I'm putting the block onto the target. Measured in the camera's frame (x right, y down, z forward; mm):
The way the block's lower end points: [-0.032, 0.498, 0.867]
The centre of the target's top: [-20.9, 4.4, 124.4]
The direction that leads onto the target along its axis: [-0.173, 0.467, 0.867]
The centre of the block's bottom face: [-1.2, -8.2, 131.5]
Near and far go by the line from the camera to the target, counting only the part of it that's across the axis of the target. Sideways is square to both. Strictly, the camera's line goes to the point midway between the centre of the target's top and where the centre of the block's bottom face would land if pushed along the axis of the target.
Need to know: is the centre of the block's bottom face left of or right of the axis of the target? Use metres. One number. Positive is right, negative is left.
0.0172
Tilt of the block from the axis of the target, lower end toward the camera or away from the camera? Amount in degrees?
toward, 0.5 degrees
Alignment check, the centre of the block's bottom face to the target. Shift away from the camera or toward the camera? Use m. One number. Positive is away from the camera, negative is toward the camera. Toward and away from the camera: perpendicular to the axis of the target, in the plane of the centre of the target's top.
-0.0170
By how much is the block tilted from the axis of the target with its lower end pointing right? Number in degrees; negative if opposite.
8.3
